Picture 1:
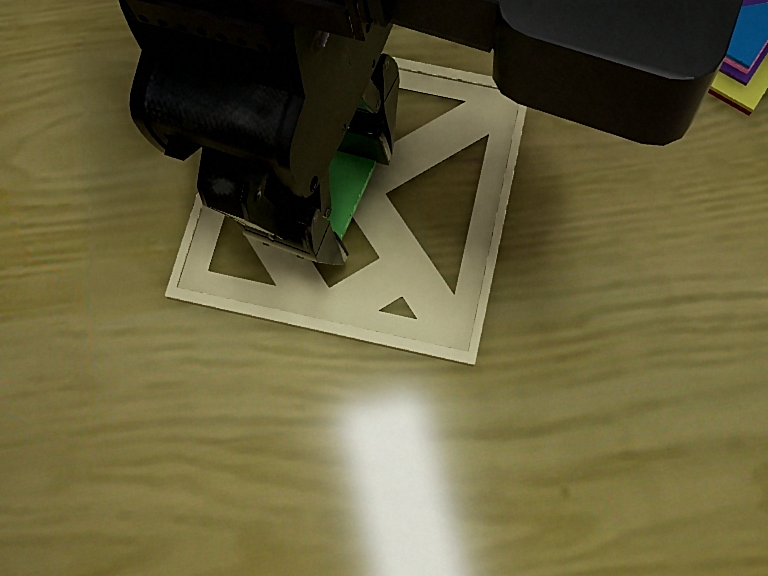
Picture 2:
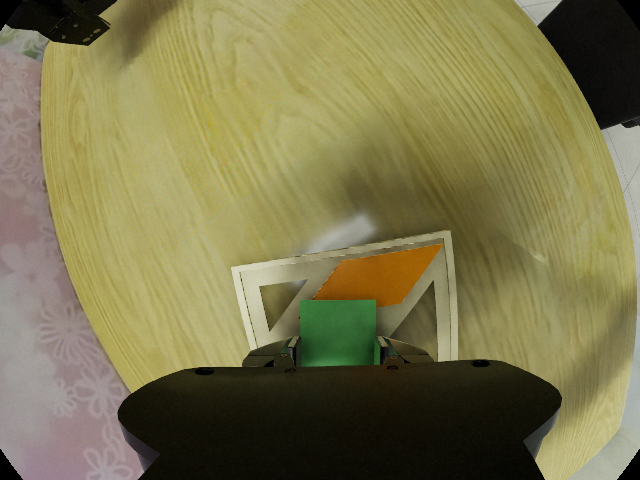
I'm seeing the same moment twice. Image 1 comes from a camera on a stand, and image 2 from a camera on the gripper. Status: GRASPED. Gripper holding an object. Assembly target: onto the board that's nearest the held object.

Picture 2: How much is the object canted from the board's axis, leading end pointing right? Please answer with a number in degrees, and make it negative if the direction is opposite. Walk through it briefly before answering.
Leading end at (338, 336)
10 mm back along its center line: (338, 340)
If it were straight, that would be at (337, 344)
The difference has a component of 0.6 px right
At about 1.87 px/mm, that's 0.6 / 1.87 = 0.3 mm
Its rear end leans asin(0.3 / 10) = 2° that way, so its leading end points left
Answer: -2
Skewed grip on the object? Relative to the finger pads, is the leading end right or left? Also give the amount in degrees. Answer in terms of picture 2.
Unclear from this view: probably between 22° left and 38° right. I'd look again from closer, or from another side.
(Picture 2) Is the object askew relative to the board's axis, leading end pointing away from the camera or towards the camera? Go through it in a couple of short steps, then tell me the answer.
If it were straight, the object would be seen about 24° from end-on
It's seen about 13° from end-on
Its rear end leans 24 - 13 = 11° towards the camera, so its leading end points away from the camera
Answer: away
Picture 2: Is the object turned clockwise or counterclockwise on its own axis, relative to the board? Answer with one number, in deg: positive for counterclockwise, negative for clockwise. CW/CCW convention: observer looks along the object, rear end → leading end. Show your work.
Across its leading end, its midline runs from (300, 336) to (375, 335)
Matched to the board, that would run from (301, 341) to (374, 330)
So it's rolled about 9° clockwise
Answer: -9
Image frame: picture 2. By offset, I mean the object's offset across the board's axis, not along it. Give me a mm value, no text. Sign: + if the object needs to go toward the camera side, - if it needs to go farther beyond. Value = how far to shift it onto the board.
-15.6
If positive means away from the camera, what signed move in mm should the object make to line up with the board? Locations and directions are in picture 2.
+15.6 mm
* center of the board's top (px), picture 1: (355, 187)
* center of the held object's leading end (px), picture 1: (311, 192)
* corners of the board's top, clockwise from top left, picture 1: (254, 40), (521, 93), (468, 352), (176, 288)
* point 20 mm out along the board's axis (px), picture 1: (353, 167)
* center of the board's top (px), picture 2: (356, 353)
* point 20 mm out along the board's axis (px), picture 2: (358, 370)
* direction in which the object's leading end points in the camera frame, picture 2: [0.06, 0.14, 0.99]
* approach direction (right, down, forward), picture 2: [0.07, -0.06, 1.00]
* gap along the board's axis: 6.7 mm
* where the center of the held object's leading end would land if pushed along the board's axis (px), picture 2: (338, 332)
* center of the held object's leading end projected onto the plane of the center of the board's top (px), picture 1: (313, 198)
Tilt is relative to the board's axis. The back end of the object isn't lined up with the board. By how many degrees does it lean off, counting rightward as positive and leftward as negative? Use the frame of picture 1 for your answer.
-9°
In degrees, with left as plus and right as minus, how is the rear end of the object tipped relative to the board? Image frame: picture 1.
+9°
